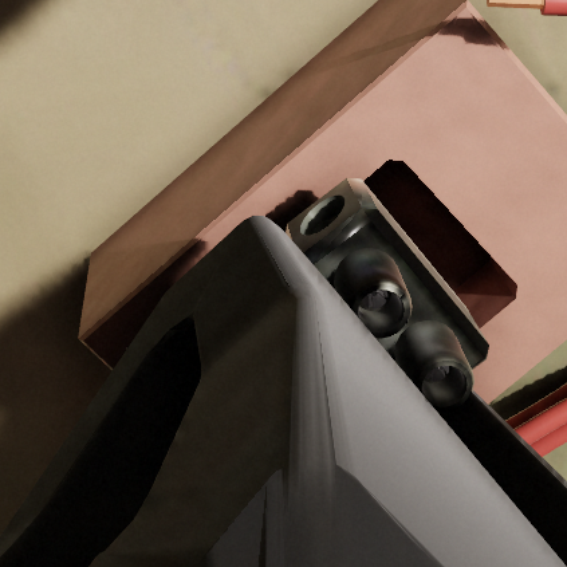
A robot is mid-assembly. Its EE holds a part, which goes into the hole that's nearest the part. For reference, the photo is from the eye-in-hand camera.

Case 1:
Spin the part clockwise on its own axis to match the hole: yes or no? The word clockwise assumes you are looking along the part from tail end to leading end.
no
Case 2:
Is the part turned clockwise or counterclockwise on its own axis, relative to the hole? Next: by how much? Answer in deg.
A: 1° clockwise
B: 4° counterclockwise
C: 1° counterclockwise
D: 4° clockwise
D
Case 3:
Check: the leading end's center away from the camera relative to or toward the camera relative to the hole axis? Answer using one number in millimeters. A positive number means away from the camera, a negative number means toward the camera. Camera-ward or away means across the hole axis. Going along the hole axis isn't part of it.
-4.7
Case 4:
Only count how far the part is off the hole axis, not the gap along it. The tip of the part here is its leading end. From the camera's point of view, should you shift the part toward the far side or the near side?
The far side
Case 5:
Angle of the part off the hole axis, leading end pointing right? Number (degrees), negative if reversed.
-1
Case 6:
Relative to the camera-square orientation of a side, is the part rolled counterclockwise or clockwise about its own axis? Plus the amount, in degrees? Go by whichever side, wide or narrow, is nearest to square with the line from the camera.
counterclockwise, 24°
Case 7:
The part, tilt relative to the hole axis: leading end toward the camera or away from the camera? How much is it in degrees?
0°
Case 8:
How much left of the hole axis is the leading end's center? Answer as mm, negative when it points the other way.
6.1
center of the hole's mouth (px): (350, 318)
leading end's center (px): (295, 328)
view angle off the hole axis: 30°
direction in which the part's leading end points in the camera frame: [-0.08, -0.22, 0.97]
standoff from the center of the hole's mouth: 6.9 mm
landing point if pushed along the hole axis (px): (288, 297)
